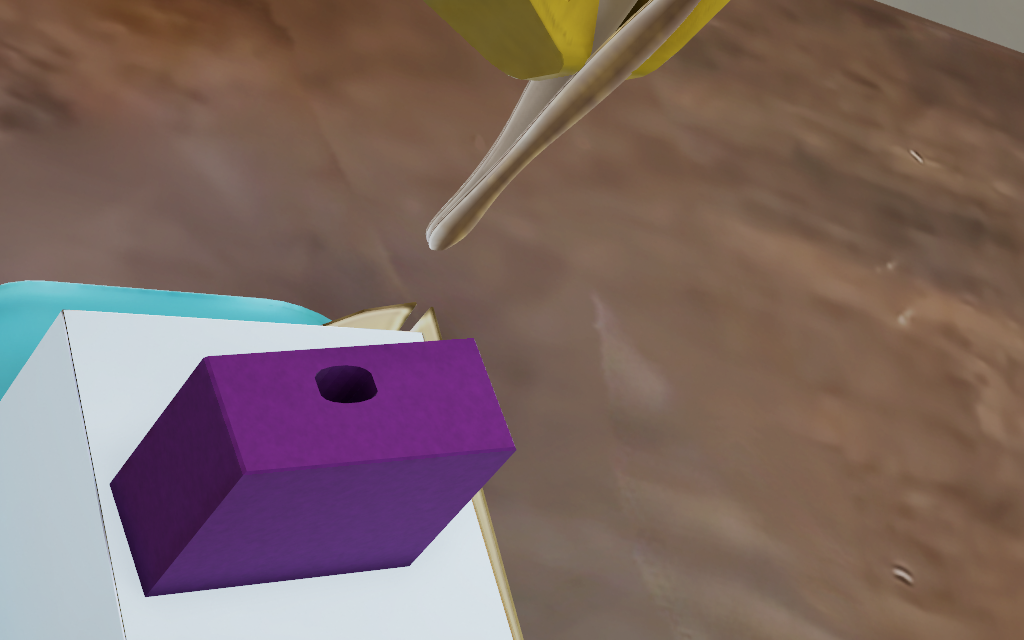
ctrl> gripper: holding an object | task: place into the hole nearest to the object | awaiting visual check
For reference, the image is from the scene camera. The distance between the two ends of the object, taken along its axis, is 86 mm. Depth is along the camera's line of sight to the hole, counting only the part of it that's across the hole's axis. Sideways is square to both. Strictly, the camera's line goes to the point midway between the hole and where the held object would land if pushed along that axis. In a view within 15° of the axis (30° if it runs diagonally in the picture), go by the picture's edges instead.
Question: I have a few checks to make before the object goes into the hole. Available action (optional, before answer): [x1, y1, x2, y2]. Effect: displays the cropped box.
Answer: [190, 150, 570, 530]
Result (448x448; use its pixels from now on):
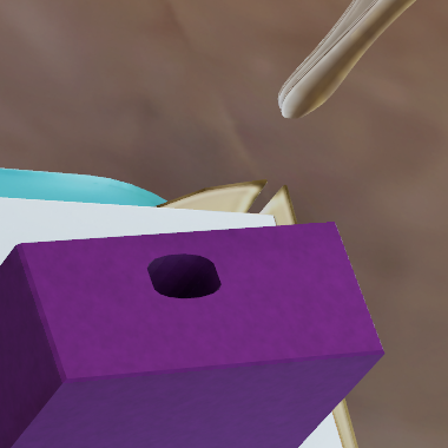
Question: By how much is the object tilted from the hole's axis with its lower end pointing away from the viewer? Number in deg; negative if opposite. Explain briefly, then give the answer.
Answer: If it were straight, the object would be seen about 44° from end-on
It's seen about 45° from end-on
Its tail end leans 45 - 44 = 1° away from the viewer, so its lower end points toward the viewer
So: -1
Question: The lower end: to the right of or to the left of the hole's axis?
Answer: Left
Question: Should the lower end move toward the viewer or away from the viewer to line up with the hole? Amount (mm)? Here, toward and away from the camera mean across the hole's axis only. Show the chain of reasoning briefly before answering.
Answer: Lower end at [290, 109], hole at [184, 276]
Gap along the axis ≈ 37.3 mm
Pushed straight in, it lands at [156, 276]
Its miss has a component of 17.5 px toward the viewer
Scale that way ≈ 6.27 px/mm
Offset = 17.5 / 6.27 = 2.8 mm
So: 2.8 mm away
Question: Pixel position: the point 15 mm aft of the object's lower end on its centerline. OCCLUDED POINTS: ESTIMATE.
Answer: [352, 36]
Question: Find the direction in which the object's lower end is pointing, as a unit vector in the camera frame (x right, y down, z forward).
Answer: [-0.47, 0.52, 0.71]
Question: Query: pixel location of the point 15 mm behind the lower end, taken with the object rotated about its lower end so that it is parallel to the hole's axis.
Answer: [349, 36]
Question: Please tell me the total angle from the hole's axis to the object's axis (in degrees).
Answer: 1
